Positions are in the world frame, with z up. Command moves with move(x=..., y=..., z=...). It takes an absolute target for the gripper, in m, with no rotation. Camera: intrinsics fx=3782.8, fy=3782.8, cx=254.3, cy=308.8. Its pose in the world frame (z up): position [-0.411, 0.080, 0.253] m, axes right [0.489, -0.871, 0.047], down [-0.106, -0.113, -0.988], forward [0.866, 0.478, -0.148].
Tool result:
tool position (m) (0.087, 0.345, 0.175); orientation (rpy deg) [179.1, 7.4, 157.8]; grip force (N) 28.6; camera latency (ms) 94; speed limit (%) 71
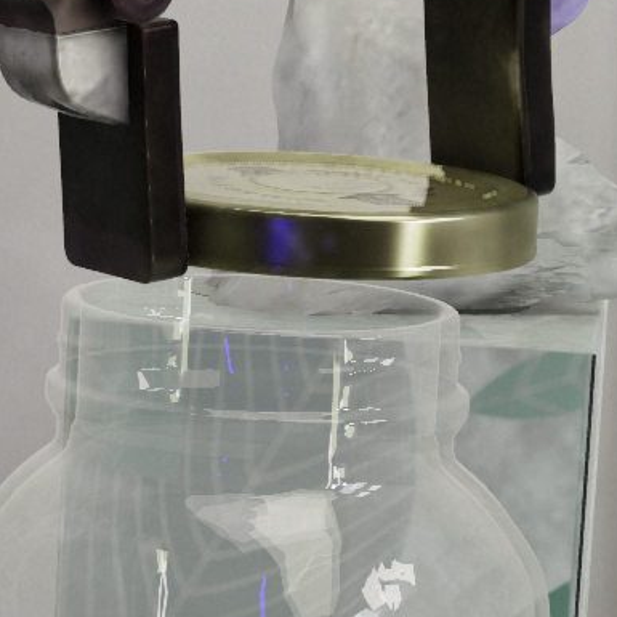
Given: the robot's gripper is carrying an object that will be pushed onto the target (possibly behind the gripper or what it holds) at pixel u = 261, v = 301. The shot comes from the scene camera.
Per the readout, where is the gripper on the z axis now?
0.175 m
